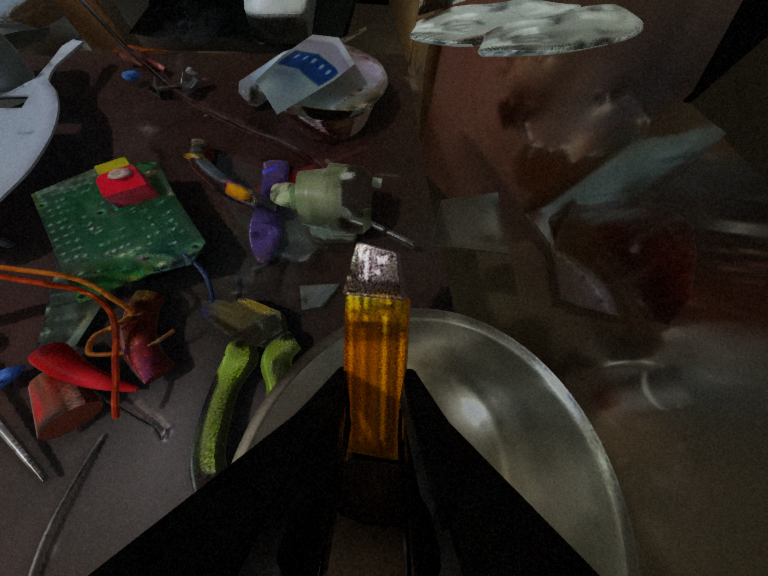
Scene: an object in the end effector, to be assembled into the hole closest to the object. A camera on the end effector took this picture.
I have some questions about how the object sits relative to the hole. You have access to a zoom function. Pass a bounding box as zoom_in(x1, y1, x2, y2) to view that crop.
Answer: zoom_in(300, 250, 610, 560)
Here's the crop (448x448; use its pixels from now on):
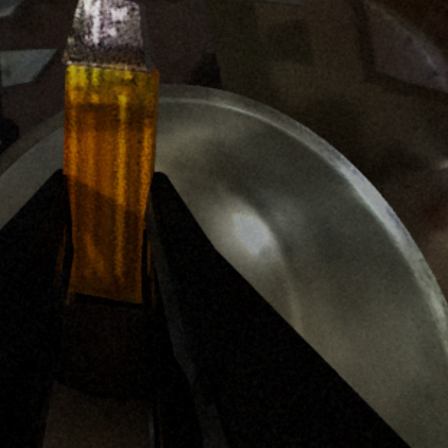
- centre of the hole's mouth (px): x=117, y=289
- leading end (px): x=103, y=284
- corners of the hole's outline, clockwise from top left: x=77, y=269, x=160, y=277, x=163, y=311, x=68, y=301
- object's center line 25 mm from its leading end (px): x=110, y=202
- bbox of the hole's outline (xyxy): [68, 269, 163, 311]
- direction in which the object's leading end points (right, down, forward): [-0.08, 0.99, 0.11]
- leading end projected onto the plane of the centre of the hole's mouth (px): x=102, y=299

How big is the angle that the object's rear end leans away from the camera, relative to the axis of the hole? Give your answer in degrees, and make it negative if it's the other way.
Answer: -3

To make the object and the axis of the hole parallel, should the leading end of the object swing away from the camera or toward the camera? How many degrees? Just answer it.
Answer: toward, 3 degrees

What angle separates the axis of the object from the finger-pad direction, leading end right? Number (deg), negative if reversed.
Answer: -3

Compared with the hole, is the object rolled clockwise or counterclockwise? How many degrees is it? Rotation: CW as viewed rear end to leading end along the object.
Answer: clockwise, 8 degrees

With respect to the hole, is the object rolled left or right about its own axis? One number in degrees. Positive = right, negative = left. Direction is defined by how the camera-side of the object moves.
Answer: -8

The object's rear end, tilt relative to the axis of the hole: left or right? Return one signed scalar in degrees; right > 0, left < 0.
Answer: 0

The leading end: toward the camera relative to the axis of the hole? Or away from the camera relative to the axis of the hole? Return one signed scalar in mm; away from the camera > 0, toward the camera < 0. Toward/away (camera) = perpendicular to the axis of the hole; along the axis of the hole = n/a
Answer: -4.6

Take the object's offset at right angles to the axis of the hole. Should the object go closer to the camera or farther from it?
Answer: Farther

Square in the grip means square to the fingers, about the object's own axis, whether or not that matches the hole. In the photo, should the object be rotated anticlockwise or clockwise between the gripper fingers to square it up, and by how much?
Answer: It should be rotated 11° anticlockwise between the fingers.

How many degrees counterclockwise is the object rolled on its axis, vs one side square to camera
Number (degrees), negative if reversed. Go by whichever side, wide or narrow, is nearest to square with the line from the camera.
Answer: -11
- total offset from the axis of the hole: 6.1 mm
